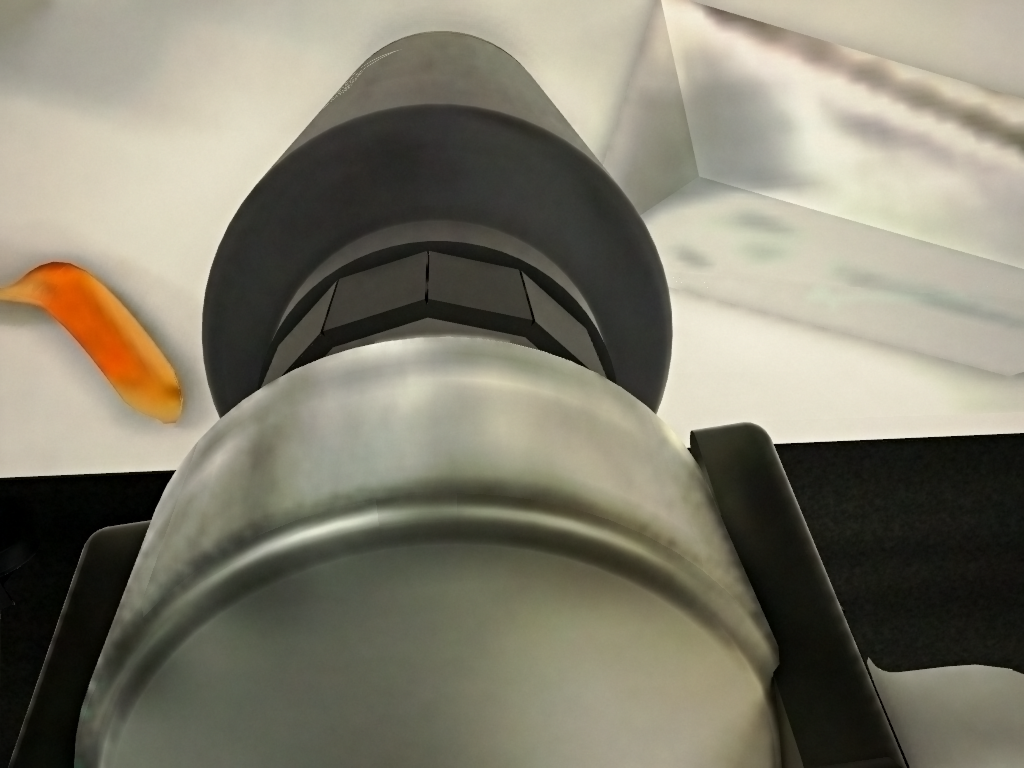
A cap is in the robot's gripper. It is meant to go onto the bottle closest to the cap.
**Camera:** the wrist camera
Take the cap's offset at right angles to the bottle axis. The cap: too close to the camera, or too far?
Too close
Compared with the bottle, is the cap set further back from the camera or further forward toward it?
Further forward
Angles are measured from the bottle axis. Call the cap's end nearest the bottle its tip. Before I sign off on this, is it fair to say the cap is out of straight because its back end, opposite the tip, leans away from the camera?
Yes
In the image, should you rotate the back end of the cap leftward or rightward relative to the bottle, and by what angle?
Leftward, 2°
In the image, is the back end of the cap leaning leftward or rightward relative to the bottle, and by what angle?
Rightward, 2°
